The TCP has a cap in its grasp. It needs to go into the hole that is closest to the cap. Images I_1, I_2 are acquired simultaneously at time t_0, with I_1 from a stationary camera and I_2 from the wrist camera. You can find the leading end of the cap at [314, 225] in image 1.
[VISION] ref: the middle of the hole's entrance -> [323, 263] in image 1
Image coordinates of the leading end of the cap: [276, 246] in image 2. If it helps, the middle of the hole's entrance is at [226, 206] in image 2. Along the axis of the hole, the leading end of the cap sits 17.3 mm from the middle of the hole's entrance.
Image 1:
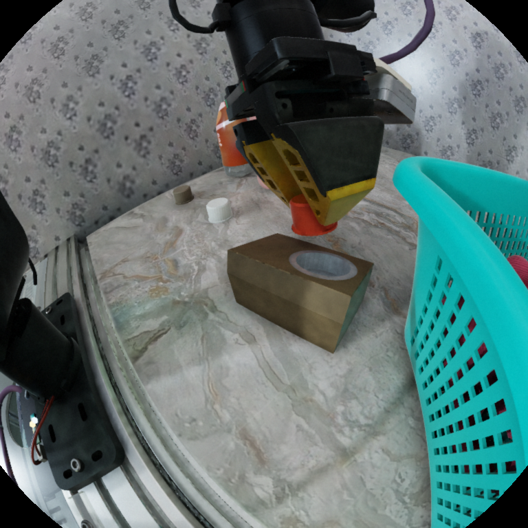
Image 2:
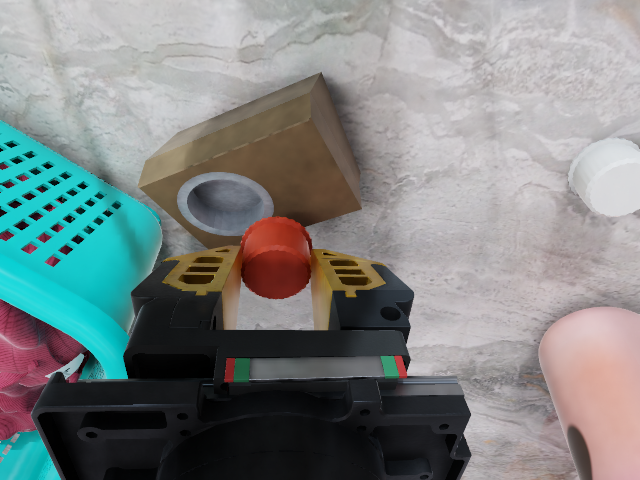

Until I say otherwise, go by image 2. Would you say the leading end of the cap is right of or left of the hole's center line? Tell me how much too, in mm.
24.6 mm right
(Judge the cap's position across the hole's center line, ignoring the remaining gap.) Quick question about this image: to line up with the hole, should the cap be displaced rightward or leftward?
It should be displaced leftward.
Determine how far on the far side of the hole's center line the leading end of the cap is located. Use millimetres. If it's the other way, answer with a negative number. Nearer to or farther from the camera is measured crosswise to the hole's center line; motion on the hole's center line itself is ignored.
4.8
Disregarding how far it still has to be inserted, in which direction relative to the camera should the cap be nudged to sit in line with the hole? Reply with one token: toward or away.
toward
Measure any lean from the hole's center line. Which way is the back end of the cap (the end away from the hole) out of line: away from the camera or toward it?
Toward it
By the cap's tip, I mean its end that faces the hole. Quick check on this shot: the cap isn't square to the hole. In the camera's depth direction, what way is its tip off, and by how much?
Away from the camera, 17.7°
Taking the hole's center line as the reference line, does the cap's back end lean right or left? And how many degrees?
0.9° left
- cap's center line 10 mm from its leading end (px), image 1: [313, 212]
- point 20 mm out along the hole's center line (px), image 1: [329, 233]
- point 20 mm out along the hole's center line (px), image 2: [221, 240]
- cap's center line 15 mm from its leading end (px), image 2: [276, 266]
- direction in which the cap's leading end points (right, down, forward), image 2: [-0.07, -0.57, 0.82]
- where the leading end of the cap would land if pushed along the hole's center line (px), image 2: [277, 218]
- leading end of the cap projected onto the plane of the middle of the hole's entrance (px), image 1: [311, 248]
